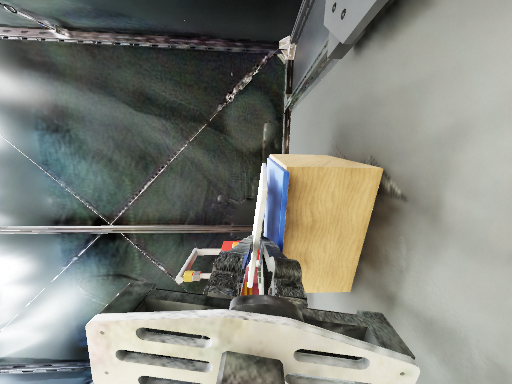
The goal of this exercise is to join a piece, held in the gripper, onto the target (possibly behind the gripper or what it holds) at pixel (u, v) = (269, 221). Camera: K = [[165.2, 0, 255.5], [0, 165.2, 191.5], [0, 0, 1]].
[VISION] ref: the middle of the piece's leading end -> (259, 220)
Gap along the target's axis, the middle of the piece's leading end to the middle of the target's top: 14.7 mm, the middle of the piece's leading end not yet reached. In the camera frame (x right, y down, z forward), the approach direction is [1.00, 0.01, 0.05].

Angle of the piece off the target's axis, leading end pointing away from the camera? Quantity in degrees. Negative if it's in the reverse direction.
-1
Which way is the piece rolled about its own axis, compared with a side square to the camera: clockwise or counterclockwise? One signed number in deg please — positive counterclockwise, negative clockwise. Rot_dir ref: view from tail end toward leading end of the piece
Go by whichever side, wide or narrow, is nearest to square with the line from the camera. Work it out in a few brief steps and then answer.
Across its leading end, its midline runs from (254, 257) to (267, 173)
Square to the camera, that would run from (253, 273) to (265, 173)
So it's rolled about 33° clockwise
Answer: -33
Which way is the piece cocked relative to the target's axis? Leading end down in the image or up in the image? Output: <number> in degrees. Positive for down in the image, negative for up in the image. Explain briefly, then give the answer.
Leading end at (259, 220)
10 mm back along its center line: (252, 219)
If it were straight, that would be at (252, 220)
The difference has a component of 0.9 px up in the image
At about 0.76 px/mm, that's 0.9 / 0.76 = 1.2 mm
Its tail end leans asin(1.2 / 10) = 7° that way, so its leading end points down in the image
Answer: 7
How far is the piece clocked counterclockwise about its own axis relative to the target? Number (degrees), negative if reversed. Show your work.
Across its leading end, its midline runs from (254, 257) to (267, 173)
Matched to the target, that would run from (253, 261) to (266, 171)
So it's rolled about 7° clockwise
Answer: -7
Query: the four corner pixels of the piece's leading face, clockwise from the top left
(266, 163), (268, 189), (252, 288), (255, 236)
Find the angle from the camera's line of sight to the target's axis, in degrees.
82°
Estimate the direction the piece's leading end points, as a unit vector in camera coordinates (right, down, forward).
[0.99, 0.13, 0.01]
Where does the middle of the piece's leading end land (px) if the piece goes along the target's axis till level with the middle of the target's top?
(270, 220)
